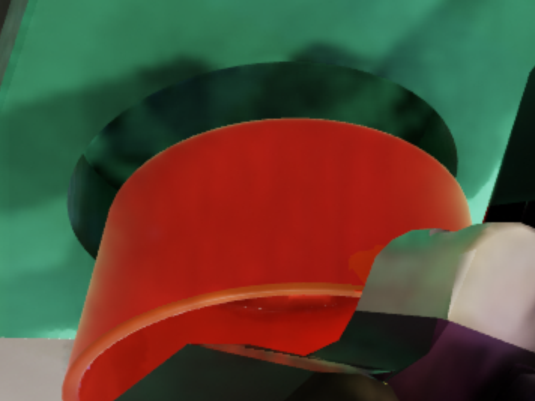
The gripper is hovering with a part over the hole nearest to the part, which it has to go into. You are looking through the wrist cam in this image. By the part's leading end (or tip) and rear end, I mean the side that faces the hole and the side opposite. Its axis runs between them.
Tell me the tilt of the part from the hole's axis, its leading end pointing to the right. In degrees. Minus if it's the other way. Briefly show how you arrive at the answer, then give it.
Leading end at (300, 221)
20 mm back along its center line: (297, 321)
If it were straight, that would be at (316, 316)
The difference has a component of 18.7 px to the left
At about 6.48 px/mm, that's 18.7 / 6.48 = 2.9 mm
Its rear end leans asin(2.9 / 20) = 8° that way, so its leading end points to the right
=> 8

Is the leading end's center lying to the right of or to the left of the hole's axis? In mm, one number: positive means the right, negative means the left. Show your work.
Leading end at (300, 221), hole at (280, 197)
Gap along the axis ≈ 4.0 mm
Pushed straight in, it lands at (298, 204)
Its miss has a component of 16.5 px to the right
Scale that way ≈ 5.86 px/mm
Offset = 16.5 / 5.86 = 2.8 mm
=> 2.8

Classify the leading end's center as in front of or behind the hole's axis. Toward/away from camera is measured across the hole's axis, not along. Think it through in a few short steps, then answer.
Leading end at (300, 221), hole at (280, 197)
Gap along the axis ≈ 4.0 mm
Pushed straight in, it lands at (298, 204)
Its miss has a component of 10.4 px away from the viewer
Scale that way ≈ 3.47 px/mm
Offset = 10.4 / 3.47 = 3.0 mm
=> behind

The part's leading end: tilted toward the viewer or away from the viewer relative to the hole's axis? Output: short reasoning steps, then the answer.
If it were straight, the part would be seen about 52° from end-on
It's seen about 55° from end-on
Its rear end leans 55 - 52 = 3° away from the viewer, so its leading end points toward the viewer
=> toward
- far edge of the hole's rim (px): (296, 295)
